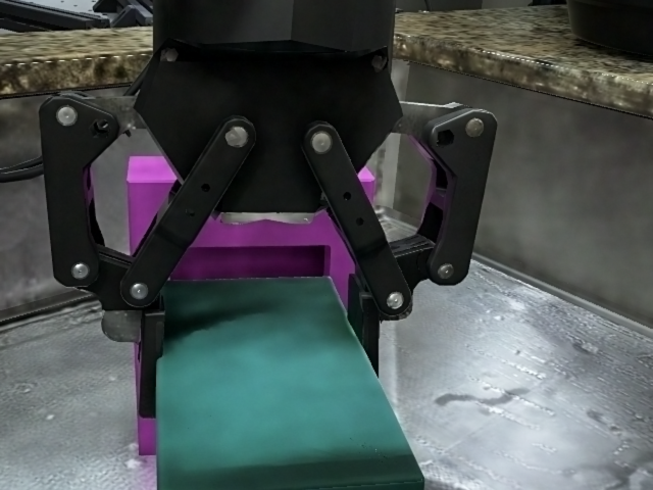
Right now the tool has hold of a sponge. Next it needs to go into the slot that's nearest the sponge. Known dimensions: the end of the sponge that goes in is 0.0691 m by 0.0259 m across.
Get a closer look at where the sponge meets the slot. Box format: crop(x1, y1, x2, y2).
crop(100, 120, 470, 490)
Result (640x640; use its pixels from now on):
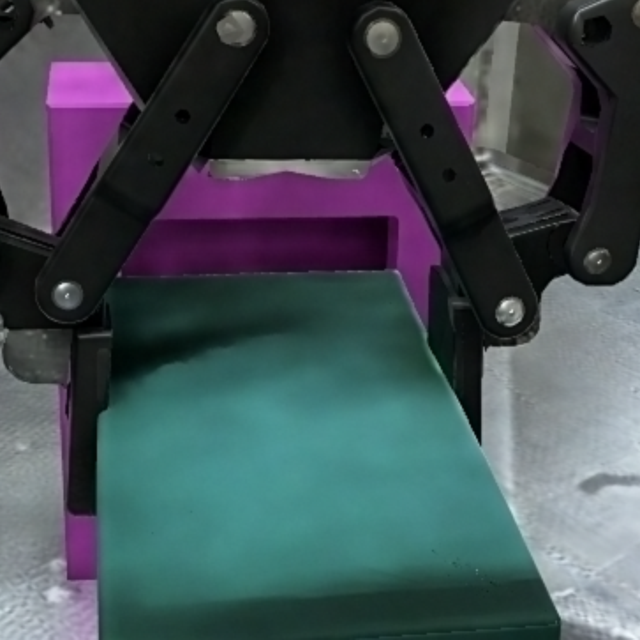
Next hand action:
Shift the sponge 5.2 mm right and 0.8 mm toward the camera. Then guide it straight in.
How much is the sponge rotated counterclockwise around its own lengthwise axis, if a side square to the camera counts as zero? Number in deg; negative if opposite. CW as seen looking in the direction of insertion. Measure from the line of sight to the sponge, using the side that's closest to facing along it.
-11
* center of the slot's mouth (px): (261, 265)
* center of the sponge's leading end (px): (252, 320)
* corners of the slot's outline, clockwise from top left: (118, 220), (400, 214), (394, 308), (121, 318)
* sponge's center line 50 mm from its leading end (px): (275, 433)
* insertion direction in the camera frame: [-0.19, -0.40, 0.90]
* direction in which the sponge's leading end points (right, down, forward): [-0.19, -0.38, 0.90]
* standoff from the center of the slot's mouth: 25.3 mm
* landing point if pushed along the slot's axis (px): (242, 273)
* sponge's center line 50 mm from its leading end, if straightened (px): (276, 436)
